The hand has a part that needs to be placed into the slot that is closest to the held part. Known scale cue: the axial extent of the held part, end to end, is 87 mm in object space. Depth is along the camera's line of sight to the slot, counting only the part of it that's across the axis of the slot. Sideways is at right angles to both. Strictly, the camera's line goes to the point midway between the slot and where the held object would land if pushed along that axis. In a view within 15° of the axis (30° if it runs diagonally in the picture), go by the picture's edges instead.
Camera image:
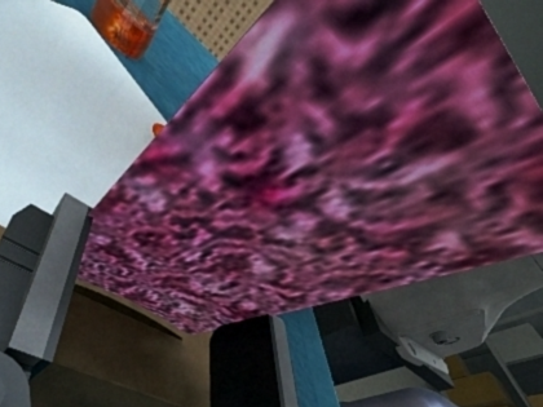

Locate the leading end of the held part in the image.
(123, 301)
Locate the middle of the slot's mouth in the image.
(117, 306)
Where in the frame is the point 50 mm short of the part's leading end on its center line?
(246, 243)
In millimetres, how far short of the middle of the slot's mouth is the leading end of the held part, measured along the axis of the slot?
3.4 mm
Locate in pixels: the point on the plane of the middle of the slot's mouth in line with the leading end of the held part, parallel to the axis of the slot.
(118, 306)
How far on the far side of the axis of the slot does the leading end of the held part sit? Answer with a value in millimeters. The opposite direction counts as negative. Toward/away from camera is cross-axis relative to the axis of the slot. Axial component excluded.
+0.2
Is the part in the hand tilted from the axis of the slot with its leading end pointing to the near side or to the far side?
far side
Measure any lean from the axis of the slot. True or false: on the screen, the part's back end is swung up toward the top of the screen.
False
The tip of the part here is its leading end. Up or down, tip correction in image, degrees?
Down 7.8°
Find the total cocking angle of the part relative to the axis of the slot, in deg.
16.8°
